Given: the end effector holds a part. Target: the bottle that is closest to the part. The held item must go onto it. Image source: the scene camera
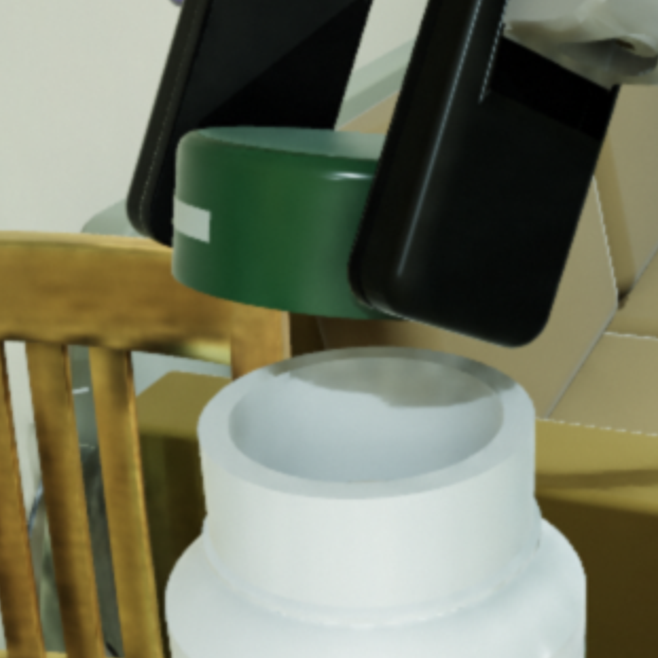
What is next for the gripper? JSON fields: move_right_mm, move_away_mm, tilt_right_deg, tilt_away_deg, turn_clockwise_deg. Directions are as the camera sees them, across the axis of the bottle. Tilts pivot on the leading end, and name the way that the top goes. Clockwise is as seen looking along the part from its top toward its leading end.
{"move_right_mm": 1.4, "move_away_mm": -4.8, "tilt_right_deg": -8, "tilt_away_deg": -11, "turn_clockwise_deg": 0}
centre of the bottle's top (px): (365, 414)
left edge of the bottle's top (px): (196, 423)
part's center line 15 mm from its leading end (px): (356, 144)
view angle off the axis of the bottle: 63 deg
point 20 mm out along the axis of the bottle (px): (356, 245)
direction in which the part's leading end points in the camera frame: [-0.08, 0.96, 0.28]
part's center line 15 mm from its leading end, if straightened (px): (338, 149)
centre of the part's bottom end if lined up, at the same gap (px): (359, 297)
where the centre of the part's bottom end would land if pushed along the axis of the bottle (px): (351, 396)
